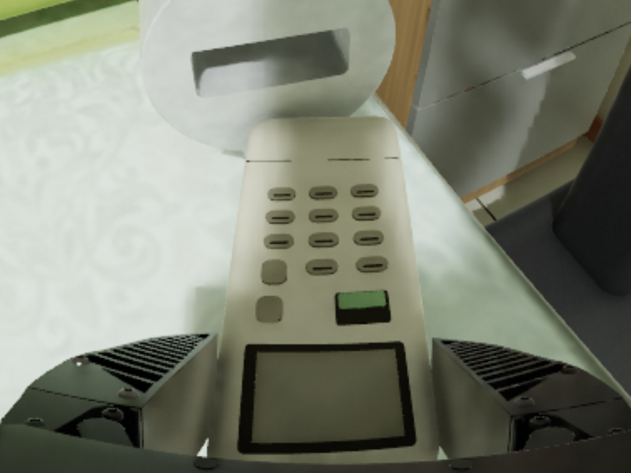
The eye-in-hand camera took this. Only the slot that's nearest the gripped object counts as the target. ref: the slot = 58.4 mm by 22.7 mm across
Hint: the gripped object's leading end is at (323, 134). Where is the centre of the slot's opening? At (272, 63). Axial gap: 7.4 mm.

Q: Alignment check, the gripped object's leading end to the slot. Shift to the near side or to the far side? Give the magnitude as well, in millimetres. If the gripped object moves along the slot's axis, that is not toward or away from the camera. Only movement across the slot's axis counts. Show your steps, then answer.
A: Leading end at (323, 134), slot at (272, 63)
Gap along the axis ≈ 7.4 mm
Pushed straight in, it lands at (318, 121)
Its miss has a component of 69.0 px to the far side
Scale that way ≈ 1.82 px/mm
Offset = 69.0 / 1.82 = 37.9 mm
Answer: 37.9 mm to the near side
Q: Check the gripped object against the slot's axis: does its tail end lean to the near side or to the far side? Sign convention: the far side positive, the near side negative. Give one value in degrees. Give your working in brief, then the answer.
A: If it were straight, the gripped object would be seen about 50° from end-on
It's seen about 40° from end-on
Its tail end leans 50 - 40 = 10° to the near side, so its leading end points to the far side
Answer: -10
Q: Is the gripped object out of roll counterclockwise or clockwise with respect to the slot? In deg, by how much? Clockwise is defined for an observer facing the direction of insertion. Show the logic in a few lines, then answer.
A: Across its leading end, its midline runs from (261, 135) to (384, 132)
Matched to the slot, that would run from (261, 135) to (384, 133)
So it's rolled about 1° counterclockwise
Answer: 1 degree counterclockwise
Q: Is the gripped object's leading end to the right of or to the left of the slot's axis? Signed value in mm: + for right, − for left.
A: +9.6
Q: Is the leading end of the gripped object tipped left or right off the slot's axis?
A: Right
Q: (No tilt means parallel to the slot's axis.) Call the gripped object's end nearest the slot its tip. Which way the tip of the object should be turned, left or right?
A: It should be turned to the left.
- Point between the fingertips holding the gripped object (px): (324, 377)
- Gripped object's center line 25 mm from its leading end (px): (323, 177)
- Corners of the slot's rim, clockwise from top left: (188, 52), (350, 26), (348, 73), (197, 99)
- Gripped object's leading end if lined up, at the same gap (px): (276, 77)
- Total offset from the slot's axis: 39.0 mm
